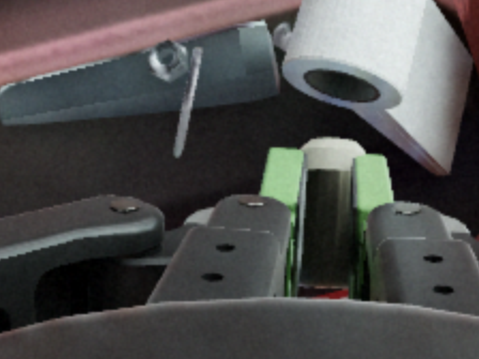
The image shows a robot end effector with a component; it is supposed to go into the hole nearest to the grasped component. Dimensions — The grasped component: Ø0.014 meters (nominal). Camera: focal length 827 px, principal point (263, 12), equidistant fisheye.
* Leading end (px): (333, 142)
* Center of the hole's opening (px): (341, 86)
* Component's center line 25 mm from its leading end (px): (326, 264)
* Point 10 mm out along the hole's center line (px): (329, 129)
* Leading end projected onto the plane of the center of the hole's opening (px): (349, 85)
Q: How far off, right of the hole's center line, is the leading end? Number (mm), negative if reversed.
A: 1
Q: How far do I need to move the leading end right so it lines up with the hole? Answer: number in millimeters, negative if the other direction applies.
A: -1
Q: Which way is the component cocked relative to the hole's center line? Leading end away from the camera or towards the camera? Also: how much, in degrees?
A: Towards, 5.0°
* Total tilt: 13.1°
